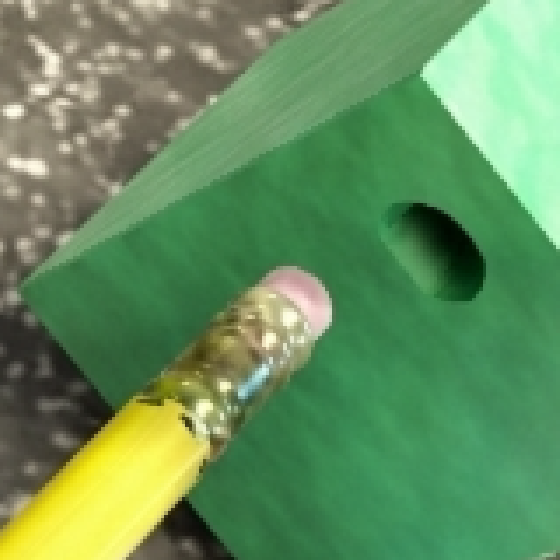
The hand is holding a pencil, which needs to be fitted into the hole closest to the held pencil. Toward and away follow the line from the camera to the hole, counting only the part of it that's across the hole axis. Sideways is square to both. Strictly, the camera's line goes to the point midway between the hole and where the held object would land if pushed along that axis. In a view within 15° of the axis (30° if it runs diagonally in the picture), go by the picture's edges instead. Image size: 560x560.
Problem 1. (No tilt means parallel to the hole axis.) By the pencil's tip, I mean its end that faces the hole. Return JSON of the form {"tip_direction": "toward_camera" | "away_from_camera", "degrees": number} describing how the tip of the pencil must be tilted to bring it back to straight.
{"tip_direction": "toward_camera", "degrees": 9.7}
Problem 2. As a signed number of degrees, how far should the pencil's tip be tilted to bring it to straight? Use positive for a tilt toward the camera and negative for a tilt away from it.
+9.7°
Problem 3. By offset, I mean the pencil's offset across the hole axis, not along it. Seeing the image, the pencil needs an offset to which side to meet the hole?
The right
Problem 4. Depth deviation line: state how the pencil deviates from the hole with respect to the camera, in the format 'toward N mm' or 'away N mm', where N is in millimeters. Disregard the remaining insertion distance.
away 6.2 mm
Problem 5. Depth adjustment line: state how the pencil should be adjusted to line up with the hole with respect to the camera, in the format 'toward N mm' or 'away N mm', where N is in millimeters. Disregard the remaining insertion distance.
toward 6.2 mm
